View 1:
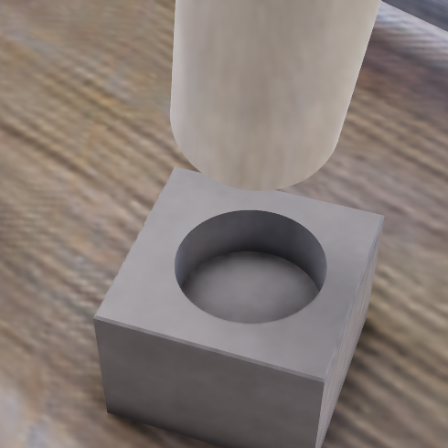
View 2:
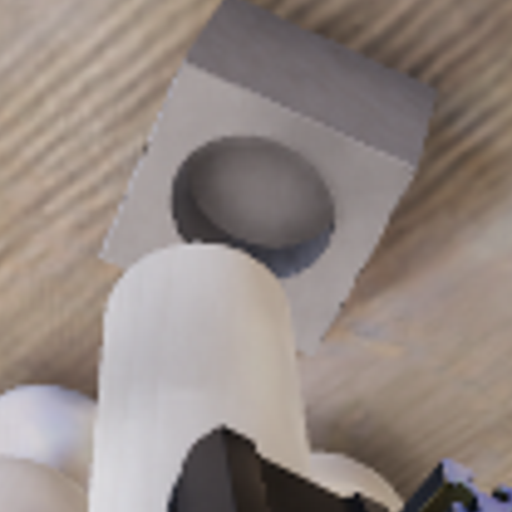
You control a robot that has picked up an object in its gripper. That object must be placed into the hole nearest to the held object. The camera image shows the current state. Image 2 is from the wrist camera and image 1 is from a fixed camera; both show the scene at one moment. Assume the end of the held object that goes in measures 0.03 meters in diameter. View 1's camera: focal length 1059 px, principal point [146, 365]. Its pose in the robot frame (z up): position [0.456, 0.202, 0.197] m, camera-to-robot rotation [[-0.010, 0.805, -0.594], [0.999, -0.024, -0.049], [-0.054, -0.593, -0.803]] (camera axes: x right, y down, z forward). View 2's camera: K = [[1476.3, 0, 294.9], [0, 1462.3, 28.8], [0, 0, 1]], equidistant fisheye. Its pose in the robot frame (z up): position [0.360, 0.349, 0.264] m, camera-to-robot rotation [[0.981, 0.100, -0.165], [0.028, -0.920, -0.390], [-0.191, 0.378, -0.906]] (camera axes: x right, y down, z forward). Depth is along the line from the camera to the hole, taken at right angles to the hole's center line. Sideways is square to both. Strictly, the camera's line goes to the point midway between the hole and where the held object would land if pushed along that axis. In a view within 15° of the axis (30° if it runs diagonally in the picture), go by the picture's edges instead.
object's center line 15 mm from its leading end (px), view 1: [265, 63]
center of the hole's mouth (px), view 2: [251, 210]
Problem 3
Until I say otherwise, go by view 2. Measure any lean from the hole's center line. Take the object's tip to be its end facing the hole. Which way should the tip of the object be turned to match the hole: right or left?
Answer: Right
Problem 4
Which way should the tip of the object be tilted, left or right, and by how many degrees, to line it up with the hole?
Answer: Right, 13 degrees
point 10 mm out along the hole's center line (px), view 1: [251, 230]
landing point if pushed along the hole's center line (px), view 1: [250, 263]
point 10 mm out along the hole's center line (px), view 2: [239, 237]
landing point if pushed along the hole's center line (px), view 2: [249, 210]
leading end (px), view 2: [198, 323]
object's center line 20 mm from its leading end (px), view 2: [199, 391]
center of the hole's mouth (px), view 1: [250, 264]
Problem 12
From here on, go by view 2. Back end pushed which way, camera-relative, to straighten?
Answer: Away from the camera.
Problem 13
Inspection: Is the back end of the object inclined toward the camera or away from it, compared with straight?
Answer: The back end is inclined 9° toward the camera.
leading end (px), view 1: [255, 117]
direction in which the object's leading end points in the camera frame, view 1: [-0.01, 0.37, 0.93]
